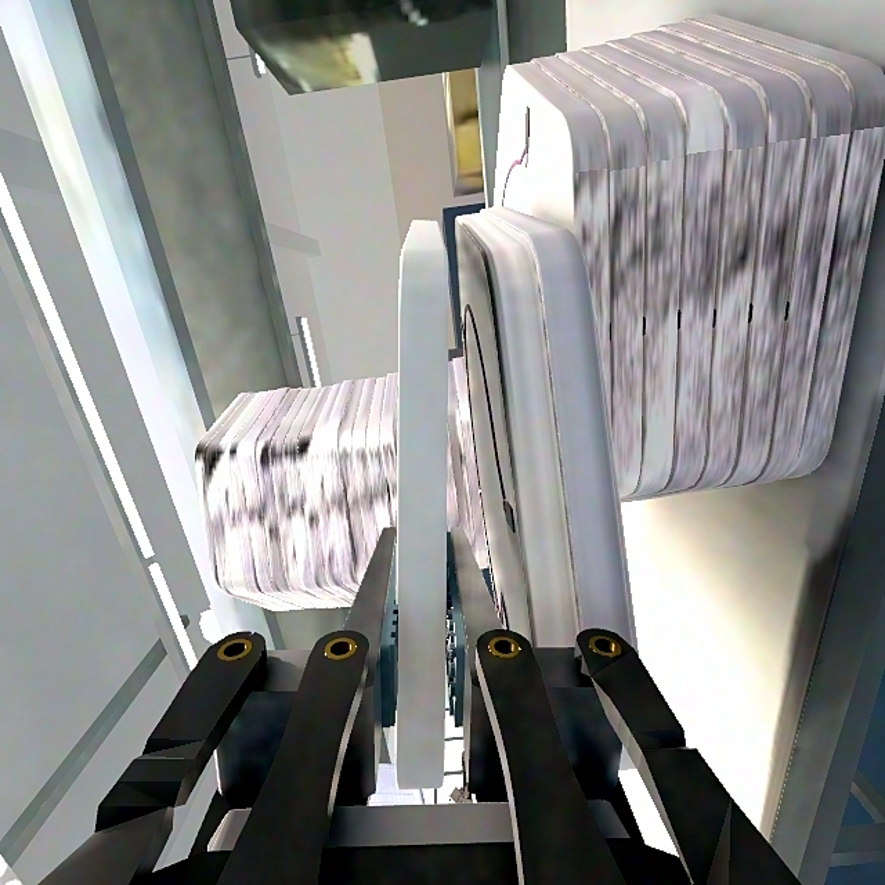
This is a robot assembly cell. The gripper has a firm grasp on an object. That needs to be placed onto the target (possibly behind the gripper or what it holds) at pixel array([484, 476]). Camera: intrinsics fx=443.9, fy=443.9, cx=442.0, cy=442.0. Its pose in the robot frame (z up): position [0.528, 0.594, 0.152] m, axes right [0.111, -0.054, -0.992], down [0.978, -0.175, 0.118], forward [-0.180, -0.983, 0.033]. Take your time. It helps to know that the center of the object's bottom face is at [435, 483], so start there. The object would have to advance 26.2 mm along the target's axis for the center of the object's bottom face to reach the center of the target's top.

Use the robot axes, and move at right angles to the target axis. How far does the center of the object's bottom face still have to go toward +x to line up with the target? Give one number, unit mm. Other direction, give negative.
-0.7
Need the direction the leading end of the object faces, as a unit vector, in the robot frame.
[0.11, -0.10, -0.99]
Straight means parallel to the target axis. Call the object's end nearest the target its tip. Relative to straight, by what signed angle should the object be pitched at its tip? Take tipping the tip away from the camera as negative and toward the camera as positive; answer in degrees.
+5°
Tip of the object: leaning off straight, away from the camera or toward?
Away
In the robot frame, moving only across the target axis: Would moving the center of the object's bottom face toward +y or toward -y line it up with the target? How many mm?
Hard to tell from this view: probably between 27.0 mm -y and 1.0 mm +y. I'd look again from closer, or from another side.
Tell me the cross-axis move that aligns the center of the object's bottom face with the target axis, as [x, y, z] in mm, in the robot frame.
[-0.7, -2.5, 0.0]
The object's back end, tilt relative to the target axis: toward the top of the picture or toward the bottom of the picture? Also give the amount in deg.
up, 7 degrees
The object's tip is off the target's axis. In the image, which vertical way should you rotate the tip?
Up
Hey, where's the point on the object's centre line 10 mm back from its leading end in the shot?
[416, 483]
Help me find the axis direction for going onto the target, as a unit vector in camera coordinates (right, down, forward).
[0.99, -0.12, -0.03]
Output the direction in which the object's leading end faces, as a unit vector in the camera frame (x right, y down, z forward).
[1.00, 0.01, 0.04]
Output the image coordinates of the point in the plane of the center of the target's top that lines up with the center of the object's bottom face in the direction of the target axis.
[484, 477]
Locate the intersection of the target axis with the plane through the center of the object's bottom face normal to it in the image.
[435, 482]
